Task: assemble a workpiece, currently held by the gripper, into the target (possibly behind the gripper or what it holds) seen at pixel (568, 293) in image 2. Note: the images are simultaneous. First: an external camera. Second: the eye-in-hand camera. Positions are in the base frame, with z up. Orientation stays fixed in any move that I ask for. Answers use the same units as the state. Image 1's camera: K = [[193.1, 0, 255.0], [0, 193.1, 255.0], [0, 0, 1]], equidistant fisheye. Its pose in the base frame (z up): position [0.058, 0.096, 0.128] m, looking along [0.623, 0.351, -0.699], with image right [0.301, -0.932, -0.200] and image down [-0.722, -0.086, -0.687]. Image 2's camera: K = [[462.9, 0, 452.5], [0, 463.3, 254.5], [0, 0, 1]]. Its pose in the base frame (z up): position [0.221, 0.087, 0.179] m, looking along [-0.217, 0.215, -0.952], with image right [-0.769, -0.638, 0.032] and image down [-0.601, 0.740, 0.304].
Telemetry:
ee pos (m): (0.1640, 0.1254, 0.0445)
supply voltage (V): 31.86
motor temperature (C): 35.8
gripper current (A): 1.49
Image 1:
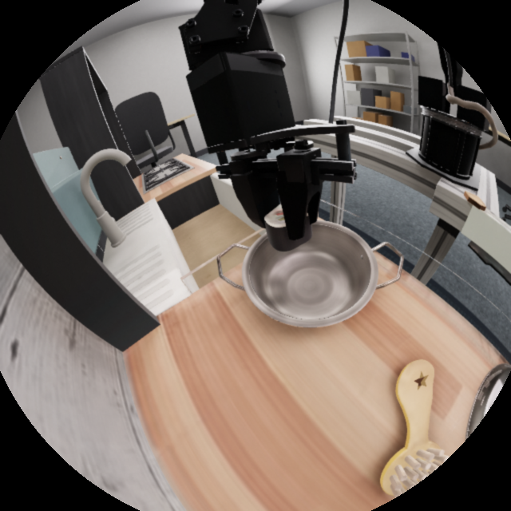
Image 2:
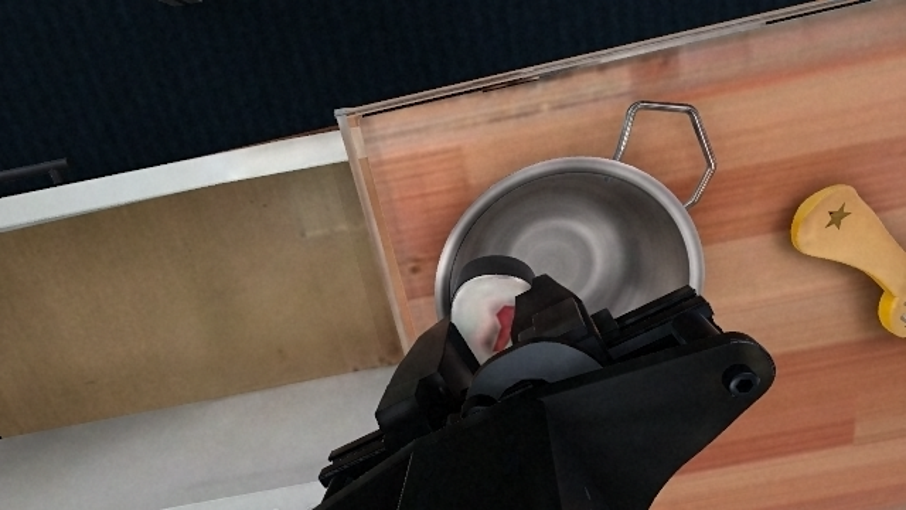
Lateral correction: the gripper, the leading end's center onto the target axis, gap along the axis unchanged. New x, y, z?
(0.1457, 0.1084, 0.0445)
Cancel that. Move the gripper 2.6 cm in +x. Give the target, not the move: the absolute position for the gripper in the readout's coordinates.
(0.1900, 0.1254, 0.0445)
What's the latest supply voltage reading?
31.86 V
